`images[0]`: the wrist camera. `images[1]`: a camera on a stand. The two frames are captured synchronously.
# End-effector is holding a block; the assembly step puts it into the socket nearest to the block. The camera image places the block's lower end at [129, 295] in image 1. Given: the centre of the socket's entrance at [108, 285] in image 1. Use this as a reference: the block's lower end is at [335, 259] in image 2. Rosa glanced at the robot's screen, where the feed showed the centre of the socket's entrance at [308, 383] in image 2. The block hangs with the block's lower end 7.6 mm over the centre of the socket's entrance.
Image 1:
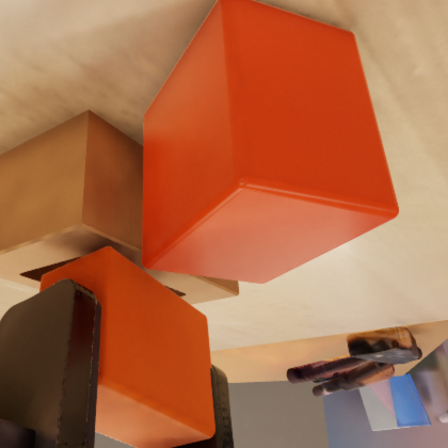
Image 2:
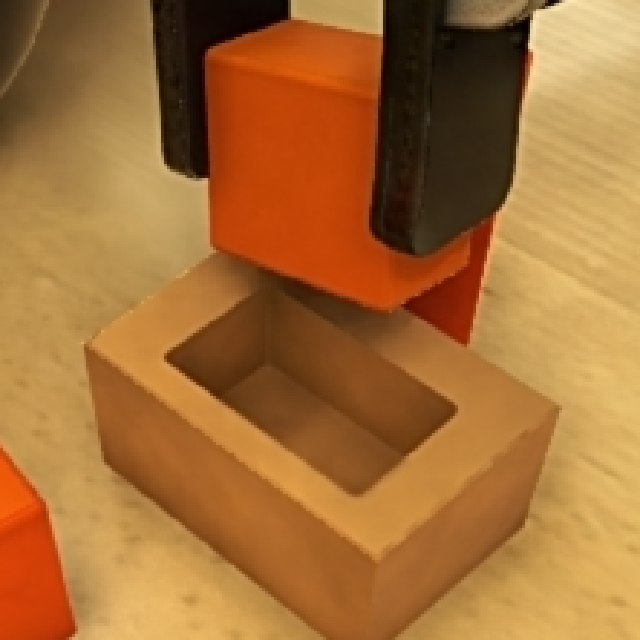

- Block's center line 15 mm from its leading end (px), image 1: [127, 359]
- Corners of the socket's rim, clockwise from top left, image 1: [16, 274], [85, 254], [189, 295], [124, 308]
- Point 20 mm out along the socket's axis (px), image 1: [105, 364]
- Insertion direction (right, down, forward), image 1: [0.00, -0.89, 0.46]
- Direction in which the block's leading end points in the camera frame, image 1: [0.01, -0.74, 0.67]
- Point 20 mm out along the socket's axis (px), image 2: [314, 271]
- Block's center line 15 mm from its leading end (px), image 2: [336, 154]
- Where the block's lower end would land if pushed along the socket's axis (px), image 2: [332, 300]
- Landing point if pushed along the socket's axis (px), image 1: [130, 263]
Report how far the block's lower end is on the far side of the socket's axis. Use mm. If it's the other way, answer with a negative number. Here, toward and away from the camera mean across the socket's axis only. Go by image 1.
-18
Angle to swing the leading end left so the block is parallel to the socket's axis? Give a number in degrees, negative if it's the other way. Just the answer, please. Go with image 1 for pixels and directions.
+1
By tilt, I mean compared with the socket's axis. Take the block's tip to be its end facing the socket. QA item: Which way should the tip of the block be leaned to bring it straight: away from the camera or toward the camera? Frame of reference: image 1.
The tip should be leaned 15° toward the camera.
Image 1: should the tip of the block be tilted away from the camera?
no
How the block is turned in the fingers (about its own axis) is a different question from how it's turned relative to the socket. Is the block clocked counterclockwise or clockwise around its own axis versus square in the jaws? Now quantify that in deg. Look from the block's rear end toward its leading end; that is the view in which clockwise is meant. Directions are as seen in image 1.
Clockwise, 1°
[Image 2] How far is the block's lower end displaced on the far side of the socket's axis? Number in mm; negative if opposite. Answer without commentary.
+18
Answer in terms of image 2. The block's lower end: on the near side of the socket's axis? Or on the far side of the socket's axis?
Far side
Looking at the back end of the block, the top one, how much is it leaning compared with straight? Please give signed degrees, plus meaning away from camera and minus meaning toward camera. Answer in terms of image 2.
+15°
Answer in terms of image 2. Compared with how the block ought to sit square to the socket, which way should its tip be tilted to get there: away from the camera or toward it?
Away from the camera
